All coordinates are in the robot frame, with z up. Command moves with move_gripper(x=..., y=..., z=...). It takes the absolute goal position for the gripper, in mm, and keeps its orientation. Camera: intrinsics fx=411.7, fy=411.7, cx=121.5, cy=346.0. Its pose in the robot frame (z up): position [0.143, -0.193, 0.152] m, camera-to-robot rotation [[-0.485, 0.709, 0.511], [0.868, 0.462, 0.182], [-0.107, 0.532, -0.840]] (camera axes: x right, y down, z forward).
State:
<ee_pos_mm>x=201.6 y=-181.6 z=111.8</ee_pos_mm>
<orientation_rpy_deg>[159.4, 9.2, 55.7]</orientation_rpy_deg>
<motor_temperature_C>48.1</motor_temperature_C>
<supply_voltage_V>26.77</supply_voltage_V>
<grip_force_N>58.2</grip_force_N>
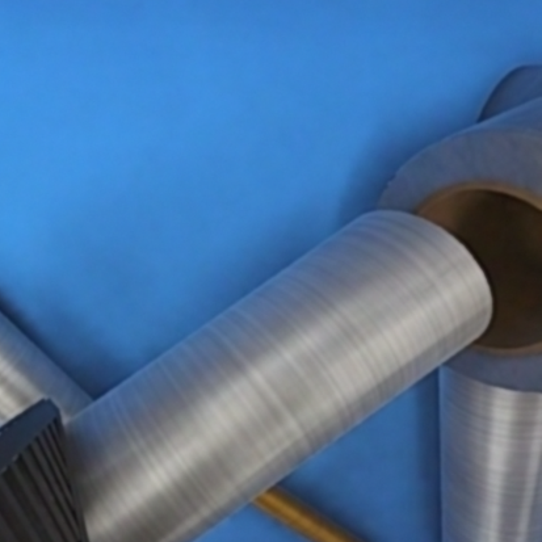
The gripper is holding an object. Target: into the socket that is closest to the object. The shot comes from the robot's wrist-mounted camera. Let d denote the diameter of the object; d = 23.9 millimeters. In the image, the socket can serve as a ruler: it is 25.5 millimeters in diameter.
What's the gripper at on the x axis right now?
201.6
